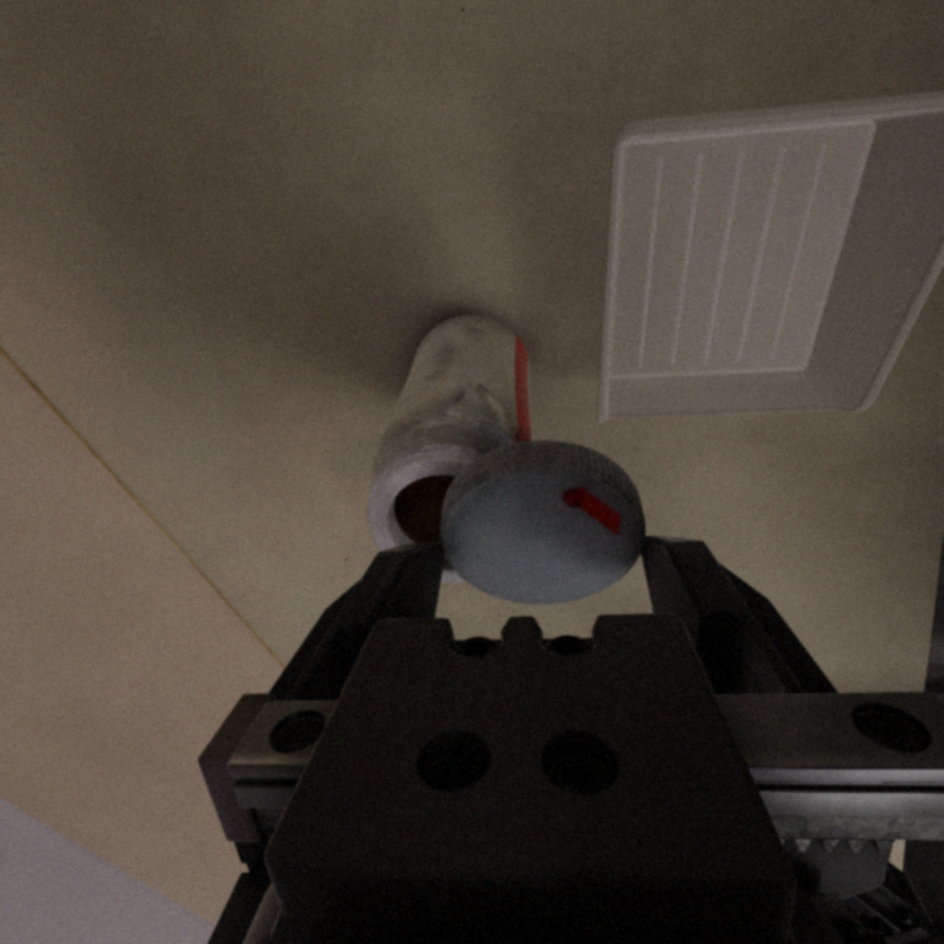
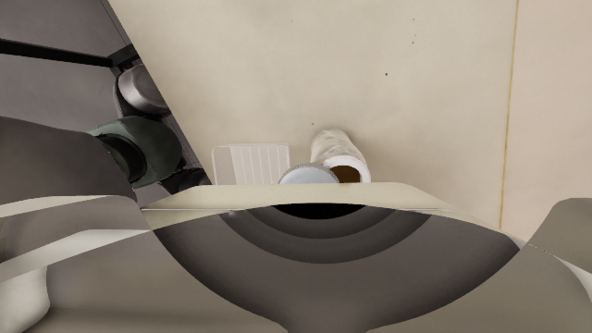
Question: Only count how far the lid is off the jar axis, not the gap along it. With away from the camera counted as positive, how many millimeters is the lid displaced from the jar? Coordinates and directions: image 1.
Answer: -8.2 mm

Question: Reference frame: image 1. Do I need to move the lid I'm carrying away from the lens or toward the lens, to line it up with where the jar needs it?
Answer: I need to move it away from the lens.

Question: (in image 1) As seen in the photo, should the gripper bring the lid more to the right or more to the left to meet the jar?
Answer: It should bring it more to the left.

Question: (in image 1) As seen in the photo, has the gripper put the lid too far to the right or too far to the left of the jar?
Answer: It has put it too far to the right.

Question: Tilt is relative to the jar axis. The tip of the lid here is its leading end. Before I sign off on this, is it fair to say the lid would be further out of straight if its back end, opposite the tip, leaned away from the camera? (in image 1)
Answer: Yes

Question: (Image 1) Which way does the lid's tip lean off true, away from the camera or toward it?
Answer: Toward

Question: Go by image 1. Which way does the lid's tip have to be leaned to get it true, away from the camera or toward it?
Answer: Away
